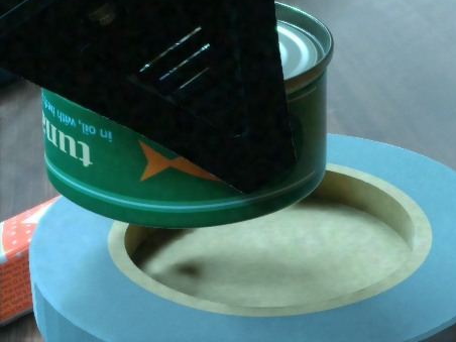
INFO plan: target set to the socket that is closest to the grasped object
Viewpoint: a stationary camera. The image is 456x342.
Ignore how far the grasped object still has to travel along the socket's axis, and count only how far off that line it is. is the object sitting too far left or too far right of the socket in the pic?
too far left

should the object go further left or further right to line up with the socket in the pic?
further right

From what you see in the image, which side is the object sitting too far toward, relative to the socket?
The left
